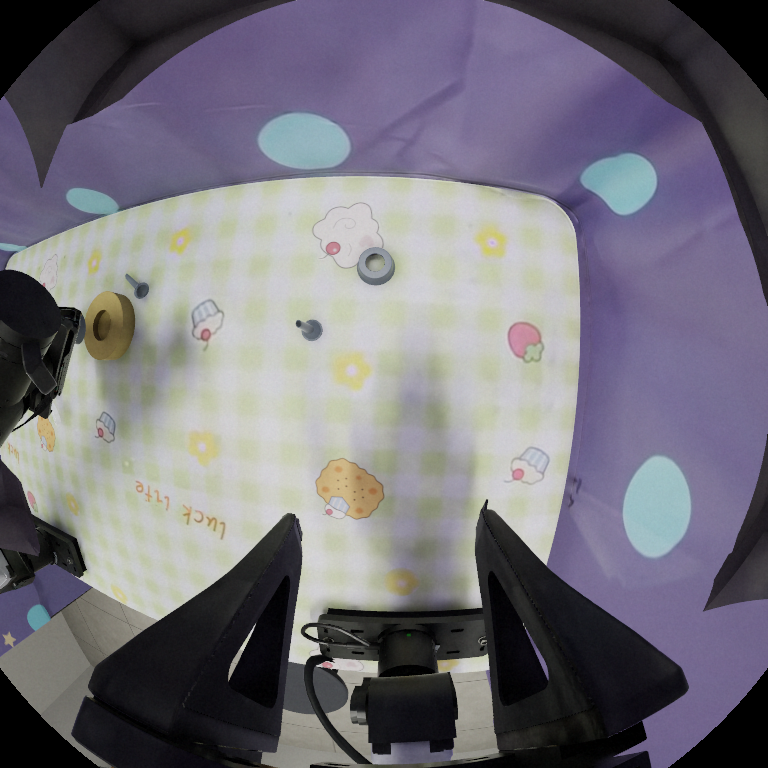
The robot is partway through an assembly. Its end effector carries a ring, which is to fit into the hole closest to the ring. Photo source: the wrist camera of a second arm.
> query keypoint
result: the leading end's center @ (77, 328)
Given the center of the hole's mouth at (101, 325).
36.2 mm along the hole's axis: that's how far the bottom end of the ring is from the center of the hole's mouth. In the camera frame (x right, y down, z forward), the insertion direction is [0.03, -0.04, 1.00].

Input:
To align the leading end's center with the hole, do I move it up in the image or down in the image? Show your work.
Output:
Leading end at (77, 328), hole at (101, 325)
Gap along the axis ≈ 36.2 mm
Pushed straight in, it lands at (99, 330)
Its miss has a component of 5.7 px down in the image
Scale that way ≈ 0.84 px/mm
Offset = 5.7 / 0.84 = 6.8 mm
Answer: up

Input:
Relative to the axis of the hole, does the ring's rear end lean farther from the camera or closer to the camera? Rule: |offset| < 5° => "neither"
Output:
neither
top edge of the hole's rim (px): (103, 309)
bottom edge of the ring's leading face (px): (77, 344)
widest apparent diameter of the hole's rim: 31 px
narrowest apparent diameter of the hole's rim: 17 px
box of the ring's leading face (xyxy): [70, 312, 86, 344]
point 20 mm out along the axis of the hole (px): (89, 323)
